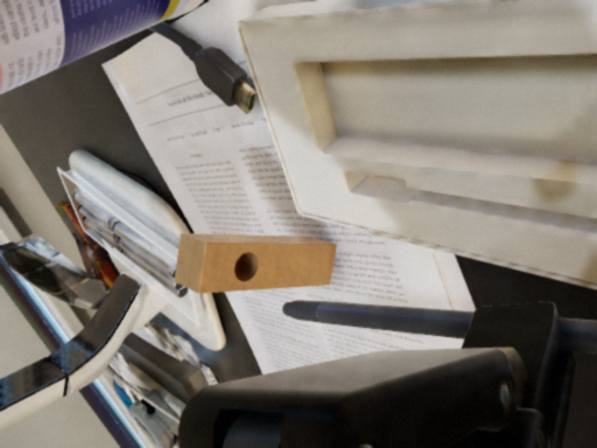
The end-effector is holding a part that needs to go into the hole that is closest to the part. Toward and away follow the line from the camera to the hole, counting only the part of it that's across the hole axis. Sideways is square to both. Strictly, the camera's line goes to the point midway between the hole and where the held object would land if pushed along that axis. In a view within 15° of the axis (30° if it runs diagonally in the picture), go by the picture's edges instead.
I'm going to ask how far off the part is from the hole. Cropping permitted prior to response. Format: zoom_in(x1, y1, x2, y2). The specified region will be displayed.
zoom_in(170, 230, 320, 380)
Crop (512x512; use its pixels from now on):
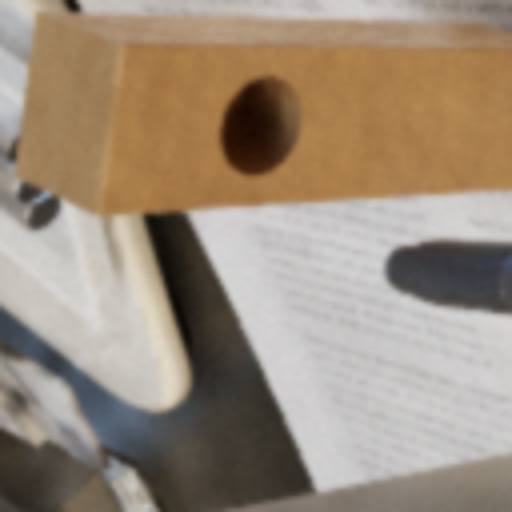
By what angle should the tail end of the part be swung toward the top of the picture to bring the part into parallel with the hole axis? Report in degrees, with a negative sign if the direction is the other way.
-12
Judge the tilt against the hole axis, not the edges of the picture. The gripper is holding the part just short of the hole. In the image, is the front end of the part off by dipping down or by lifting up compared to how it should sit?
down
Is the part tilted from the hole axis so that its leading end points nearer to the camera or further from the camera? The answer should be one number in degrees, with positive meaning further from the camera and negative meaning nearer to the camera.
+7
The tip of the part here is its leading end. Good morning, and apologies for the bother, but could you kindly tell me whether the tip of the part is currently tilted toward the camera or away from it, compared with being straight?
Away
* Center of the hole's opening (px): (262, 126)
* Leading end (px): (395, 268)
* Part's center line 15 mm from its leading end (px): (483, 276)
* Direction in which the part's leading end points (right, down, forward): [-0.68, 0.05, 0.73]
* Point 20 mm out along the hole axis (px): (364, 166)
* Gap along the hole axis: 30 mm
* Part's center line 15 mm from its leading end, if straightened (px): (484, 307)
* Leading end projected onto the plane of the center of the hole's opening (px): (240, 200)
